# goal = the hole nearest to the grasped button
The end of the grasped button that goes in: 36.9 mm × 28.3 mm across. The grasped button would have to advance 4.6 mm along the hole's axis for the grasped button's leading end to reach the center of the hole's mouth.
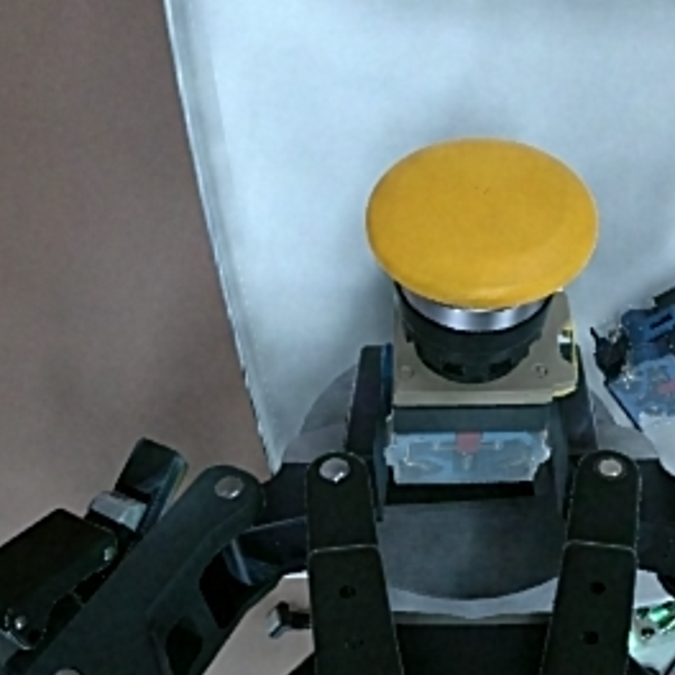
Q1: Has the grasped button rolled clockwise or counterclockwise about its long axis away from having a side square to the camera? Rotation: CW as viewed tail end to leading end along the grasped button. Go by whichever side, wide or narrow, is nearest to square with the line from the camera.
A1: Counterclockwise

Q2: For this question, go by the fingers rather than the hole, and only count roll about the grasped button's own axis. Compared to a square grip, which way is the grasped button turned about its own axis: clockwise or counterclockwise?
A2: Counterclockwise

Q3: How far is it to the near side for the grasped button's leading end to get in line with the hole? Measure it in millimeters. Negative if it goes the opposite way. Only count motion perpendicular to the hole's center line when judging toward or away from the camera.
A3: 0

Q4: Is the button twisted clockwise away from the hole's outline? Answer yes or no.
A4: Yes

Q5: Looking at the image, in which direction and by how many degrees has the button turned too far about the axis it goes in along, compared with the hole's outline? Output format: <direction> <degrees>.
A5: clockwise 4

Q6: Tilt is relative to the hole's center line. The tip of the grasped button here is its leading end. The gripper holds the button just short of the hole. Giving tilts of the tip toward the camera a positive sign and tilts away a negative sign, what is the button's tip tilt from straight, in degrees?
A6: -9°

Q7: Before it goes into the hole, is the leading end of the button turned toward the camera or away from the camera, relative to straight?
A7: away
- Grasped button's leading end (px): (461, 436)
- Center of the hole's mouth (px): (462, 449)
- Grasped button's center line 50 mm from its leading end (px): (472, 308)
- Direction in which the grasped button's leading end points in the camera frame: [0.02, 0.71, 0.71]
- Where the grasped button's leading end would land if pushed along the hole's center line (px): (460, 447)
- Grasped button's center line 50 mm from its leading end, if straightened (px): (472, 279)
